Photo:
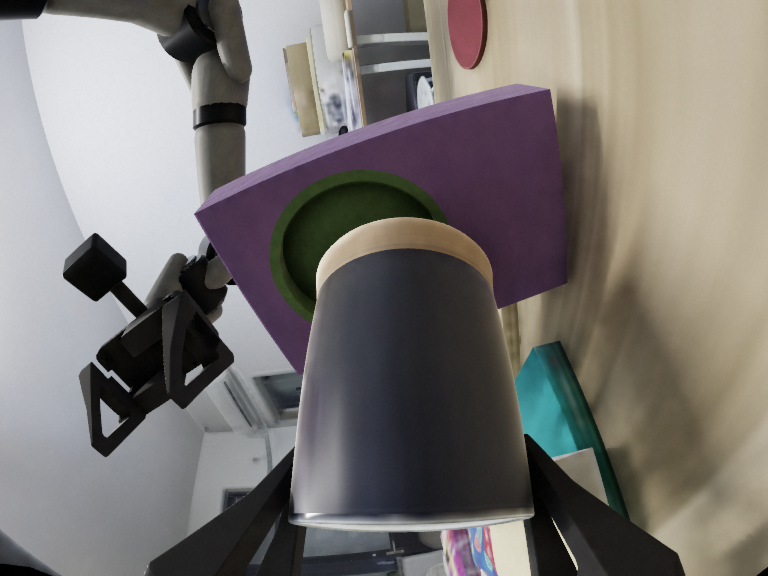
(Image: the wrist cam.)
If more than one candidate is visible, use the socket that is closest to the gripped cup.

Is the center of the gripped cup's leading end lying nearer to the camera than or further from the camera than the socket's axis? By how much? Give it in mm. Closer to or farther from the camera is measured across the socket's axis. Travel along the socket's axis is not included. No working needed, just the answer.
6.6 mm further
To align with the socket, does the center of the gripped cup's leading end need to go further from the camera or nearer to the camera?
nearer
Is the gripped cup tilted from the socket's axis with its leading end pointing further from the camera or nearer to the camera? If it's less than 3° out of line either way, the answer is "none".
nearer
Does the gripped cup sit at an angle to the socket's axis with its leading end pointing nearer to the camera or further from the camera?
nearer
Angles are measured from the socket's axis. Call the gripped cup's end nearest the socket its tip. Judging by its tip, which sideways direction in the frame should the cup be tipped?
Left
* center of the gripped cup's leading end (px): [404, 284]
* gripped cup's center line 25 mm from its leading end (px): [406, 328]
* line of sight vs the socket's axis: 30°
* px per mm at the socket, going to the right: 2.0
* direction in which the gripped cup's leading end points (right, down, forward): [0.01, -0.76, 0.65]
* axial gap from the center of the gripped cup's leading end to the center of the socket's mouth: 16.8 mm
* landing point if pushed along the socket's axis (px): [398, 265]
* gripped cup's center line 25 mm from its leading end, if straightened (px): [415, 317]
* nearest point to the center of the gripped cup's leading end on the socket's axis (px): [366, 281]
